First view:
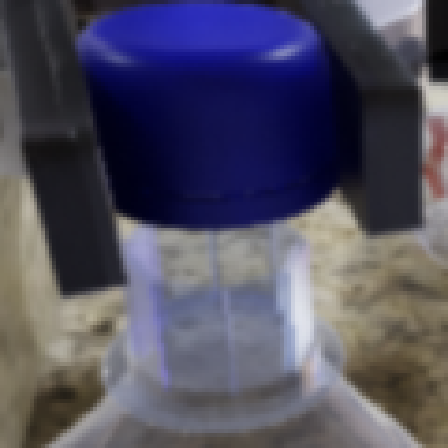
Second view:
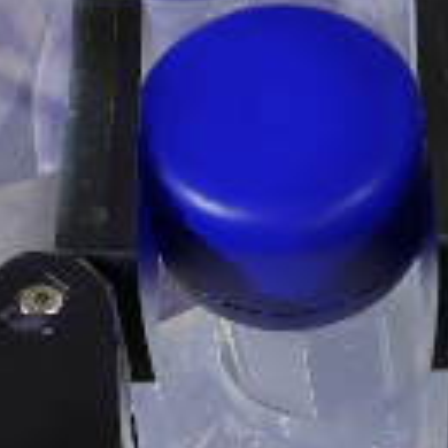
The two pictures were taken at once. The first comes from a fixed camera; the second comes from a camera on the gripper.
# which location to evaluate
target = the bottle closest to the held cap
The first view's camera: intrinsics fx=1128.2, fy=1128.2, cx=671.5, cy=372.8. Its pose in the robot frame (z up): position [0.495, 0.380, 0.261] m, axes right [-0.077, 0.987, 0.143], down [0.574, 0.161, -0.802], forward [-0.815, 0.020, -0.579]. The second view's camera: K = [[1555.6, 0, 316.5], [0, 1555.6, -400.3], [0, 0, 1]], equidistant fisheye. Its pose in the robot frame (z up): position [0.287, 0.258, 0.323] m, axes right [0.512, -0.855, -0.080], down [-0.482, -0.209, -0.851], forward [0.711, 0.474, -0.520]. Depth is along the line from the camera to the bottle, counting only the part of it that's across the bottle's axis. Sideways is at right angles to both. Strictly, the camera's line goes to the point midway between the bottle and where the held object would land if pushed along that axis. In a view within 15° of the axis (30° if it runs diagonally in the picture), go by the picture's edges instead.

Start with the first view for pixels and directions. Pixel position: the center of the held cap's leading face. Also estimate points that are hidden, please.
[222, 184]

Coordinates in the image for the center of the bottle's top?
[215, 245]

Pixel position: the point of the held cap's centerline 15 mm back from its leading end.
[207, 71]

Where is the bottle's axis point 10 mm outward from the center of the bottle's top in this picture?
[207, 178]

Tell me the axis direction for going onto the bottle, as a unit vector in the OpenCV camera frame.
[-0.14, 0.80, 0.58]

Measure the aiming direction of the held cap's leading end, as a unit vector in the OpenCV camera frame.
[-0.08, 0.85, 0.52]

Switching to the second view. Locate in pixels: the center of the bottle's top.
[313, 257]

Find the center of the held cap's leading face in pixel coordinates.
[290, 211]

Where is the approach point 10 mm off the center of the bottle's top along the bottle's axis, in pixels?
[305, 205]

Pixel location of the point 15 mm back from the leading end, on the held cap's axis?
[279, 136]

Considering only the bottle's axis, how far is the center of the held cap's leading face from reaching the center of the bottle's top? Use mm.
9 mm

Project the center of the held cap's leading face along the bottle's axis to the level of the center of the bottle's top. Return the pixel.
[297, 258]

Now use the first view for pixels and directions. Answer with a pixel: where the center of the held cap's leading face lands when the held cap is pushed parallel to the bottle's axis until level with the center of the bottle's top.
[228, 243]

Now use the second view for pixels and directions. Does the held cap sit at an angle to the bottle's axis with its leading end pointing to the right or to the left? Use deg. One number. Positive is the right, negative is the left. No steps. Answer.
0

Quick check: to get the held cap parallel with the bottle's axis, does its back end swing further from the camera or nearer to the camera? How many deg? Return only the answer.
Further, 6 deg

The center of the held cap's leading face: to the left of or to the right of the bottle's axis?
Left
